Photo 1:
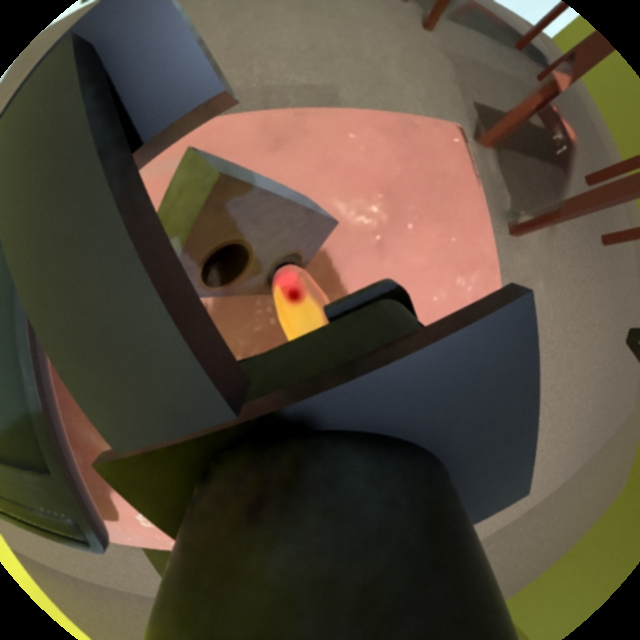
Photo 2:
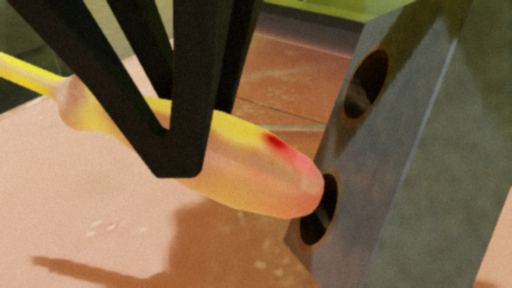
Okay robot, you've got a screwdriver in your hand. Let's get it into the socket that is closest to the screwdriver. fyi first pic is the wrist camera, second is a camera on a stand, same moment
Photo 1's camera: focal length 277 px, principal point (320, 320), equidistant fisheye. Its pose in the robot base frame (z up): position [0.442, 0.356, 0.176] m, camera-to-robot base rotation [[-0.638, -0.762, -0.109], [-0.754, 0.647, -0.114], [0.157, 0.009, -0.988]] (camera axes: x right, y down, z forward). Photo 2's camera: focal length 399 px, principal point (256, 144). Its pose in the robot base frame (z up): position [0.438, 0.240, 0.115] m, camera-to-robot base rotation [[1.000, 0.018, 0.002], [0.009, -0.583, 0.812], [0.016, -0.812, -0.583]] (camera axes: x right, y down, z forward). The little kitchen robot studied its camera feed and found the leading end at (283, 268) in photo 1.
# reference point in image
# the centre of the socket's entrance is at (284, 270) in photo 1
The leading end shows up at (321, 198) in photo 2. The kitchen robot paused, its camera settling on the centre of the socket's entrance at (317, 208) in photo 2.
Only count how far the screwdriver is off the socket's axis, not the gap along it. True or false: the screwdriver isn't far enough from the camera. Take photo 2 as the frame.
True
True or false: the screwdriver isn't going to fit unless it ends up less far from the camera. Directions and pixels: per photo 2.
False
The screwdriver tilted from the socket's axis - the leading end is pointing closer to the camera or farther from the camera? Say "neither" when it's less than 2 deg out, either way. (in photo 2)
closer
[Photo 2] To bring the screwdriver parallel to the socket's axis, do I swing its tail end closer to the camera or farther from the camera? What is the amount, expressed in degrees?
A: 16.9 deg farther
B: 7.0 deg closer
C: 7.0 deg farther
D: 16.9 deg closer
D
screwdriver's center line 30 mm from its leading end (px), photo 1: (307, 316)
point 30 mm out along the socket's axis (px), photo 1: (319, 307)
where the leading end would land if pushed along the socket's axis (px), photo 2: (323, 199)
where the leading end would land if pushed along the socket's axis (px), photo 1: (282, 267)
